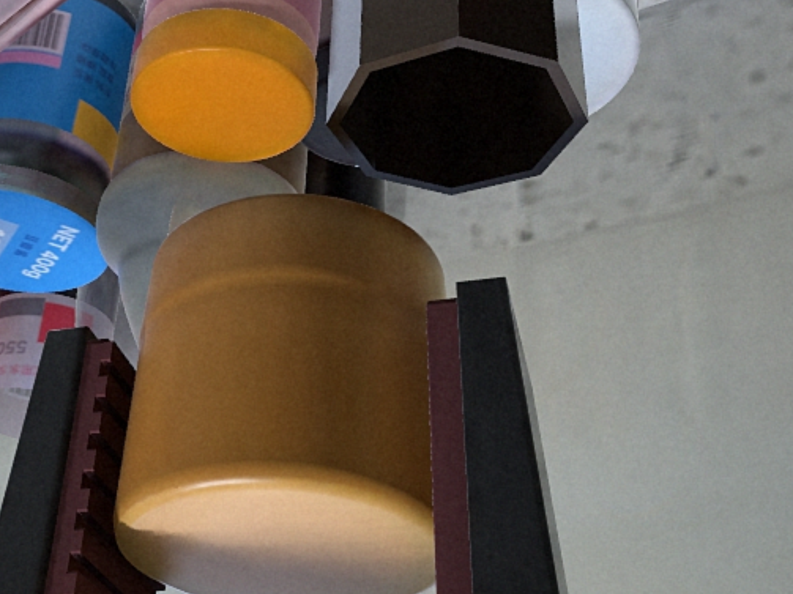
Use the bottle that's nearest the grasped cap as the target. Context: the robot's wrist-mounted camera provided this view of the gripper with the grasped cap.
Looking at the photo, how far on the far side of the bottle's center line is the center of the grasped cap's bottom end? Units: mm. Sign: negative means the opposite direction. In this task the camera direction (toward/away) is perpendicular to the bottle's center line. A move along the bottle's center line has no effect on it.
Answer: +10.4
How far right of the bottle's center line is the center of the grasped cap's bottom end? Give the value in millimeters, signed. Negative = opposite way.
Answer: -17.0
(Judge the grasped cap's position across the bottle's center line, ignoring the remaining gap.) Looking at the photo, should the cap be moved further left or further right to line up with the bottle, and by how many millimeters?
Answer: Further right, 17.0 mm
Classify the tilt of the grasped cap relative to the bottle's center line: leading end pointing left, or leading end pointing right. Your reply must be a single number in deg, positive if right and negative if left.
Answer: -1
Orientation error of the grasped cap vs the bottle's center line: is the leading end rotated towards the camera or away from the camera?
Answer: away
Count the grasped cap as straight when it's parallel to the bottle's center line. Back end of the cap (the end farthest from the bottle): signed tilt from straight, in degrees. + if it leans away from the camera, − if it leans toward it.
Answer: -5°
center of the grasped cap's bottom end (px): (297, 282)
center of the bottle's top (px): (454, 124)
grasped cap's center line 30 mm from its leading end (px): (285, 535)
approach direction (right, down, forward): [0.09, -0.84, 0.53]
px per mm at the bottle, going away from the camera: 5.5
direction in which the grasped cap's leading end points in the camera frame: [0.08, -0.79, 0.61]
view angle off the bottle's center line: 53 degrees
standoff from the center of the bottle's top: 14.9 mm
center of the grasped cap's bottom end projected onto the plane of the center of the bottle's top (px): (304, 174)
